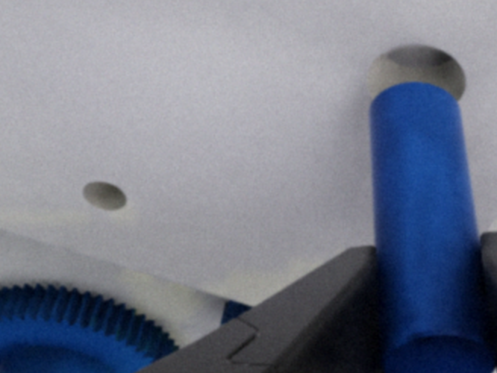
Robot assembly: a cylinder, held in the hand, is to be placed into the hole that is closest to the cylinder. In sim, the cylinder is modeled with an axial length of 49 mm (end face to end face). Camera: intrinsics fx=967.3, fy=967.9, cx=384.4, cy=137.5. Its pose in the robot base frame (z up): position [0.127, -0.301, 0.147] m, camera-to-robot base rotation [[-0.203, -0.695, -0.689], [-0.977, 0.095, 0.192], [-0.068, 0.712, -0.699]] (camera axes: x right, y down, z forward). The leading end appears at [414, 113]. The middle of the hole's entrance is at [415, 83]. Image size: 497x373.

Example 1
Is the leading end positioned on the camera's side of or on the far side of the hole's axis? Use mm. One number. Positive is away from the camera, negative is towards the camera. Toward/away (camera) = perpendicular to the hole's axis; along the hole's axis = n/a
-2
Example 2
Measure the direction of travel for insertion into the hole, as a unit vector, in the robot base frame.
[0.00, 0.00, -1.00]
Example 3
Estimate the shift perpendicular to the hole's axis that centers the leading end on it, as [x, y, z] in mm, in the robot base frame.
[-1.8, 0.6, 0.0]
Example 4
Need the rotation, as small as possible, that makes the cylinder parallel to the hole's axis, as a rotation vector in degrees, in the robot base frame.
[-6, 1, 0]
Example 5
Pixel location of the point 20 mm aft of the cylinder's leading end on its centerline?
[422, 202]
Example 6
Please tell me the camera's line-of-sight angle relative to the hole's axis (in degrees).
42
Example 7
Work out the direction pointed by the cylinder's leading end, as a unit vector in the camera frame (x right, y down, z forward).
[-0.04, -0.70, 0.71]
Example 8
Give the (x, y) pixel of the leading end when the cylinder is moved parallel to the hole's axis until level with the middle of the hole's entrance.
[417, 75]
